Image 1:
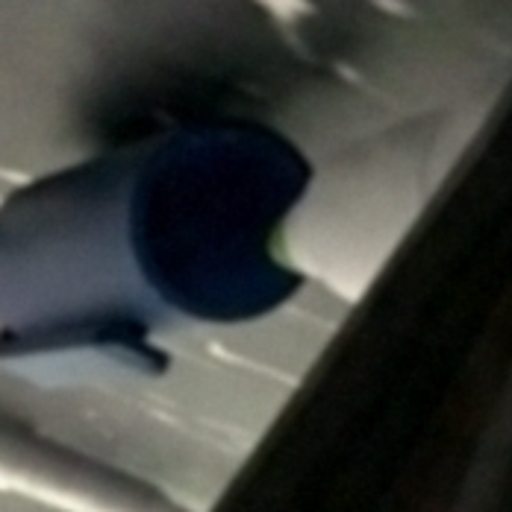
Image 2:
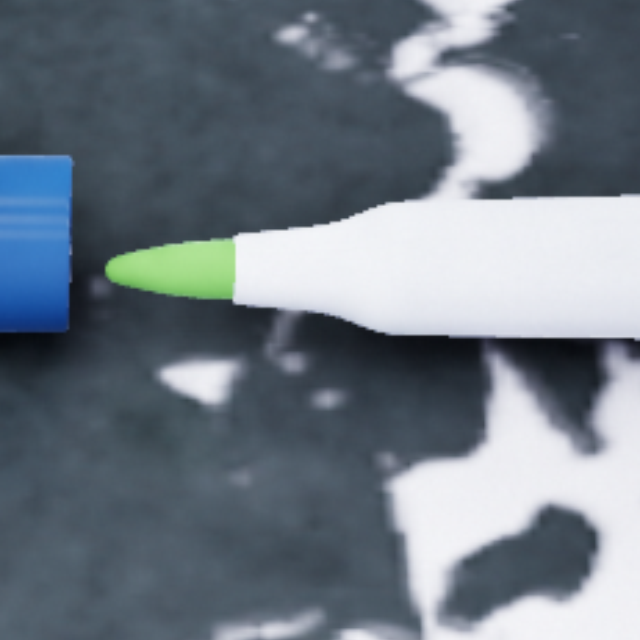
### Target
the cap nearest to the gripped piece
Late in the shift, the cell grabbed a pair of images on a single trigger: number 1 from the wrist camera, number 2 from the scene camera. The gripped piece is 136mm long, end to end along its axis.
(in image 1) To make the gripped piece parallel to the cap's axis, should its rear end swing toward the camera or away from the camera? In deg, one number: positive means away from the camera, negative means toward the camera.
1

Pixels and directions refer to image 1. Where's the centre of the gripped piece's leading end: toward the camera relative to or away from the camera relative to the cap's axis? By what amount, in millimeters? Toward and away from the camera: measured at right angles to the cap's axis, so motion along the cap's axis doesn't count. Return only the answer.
away, 1.8 mm

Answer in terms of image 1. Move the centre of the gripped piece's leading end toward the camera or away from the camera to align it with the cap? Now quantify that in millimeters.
toward, 1.8 mm
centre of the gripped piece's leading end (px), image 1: (280, 245)
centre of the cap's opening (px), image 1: (229, 219)
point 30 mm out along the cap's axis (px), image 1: (423, 168)
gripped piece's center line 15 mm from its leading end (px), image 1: (370, 223)
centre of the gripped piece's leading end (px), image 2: (105, 270)
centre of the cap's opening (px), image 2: (70, 244)
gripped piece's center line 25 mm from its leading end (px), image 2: (532, 267)
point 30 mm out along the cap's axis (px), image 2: (578, 244)
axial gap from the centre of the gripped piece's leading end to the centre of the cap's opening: 2.2 mm
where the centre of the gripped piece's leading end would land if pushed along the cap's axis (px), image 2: (69, 270)
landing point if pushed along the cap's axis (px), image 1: (269, 247)
